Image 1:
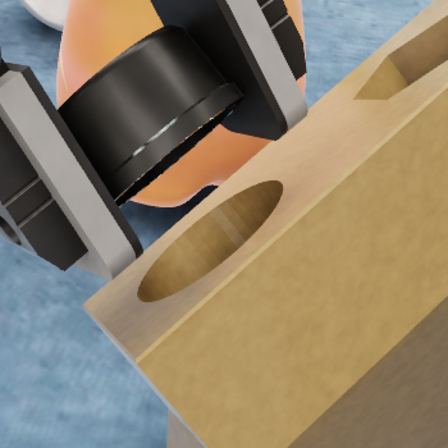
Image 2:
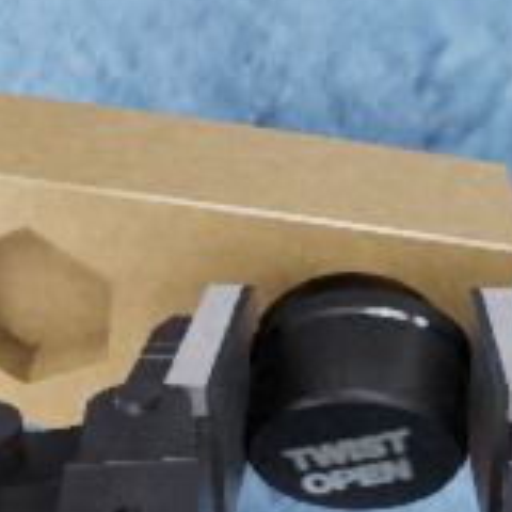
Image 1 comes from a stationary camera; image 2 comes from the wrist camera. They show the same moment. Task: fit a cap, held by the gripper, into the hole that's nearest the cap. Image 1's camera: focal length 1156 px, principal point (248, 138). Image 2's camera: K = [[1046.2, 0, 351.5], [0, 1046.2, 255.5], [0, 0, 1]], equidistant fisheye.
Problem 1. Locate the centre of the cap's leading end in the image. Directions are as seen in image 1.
(170, 159)
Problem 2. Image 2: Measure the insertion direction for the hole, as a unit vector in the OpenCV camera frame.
[-0.03, -0.55, 0.83]
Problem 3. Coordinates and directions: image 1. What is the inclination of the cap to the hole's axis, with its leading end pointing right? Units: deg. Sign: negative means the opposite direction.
1.3
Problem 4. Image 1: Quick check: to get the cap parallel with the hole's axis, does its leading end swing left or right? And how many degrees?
Left, 1.3 deg
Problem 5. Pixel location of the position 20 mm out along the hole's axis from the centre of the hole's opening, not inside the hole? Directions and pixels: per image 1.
(142, 155)
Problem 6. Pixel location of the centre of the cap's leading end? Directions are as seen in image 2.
(361, 361)
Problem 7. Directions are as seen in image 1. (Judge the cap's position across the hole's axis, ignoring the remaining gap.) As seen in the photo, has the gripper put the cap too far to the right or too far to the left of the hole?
It has put it too far to the right.
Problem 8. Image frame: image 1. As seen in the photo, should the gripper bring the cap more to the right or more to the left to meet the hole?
It should bring it more to the left.
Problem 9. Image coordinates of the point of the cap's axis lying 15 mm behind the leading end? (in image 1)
(113, 91)
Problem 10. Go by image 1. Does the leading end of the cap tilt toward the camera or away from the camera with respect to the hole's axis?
Toward
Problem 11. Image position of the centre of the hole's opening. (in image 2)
(350, 353)
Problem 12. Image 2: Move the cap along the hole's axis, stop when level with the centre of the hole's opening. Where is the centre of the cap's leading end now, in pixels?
(356, 287)
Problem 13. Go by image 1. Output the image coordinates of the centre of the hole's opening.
(209, 239)
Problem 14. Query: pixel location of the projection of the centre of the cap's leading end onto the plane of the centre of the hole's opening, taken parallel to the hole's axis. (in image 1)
(237, 242)
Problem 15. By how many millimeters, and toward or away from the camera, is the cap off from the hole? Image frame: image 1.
13 mm toward the camera.
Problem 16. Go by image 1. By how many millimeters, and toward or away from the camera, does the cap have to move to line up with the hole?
13 mm away from the camera.
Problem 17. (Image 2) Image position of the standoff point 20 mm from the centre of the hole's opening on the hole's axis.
(354, 435)
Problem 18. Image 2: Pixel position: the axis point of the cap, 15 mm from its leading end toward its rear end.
(358, 449)
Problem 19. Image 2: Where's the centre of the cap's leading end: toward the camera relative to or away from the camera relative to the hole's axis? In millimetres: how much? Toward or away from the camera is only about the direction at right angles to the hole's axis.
Toward, 14 mm
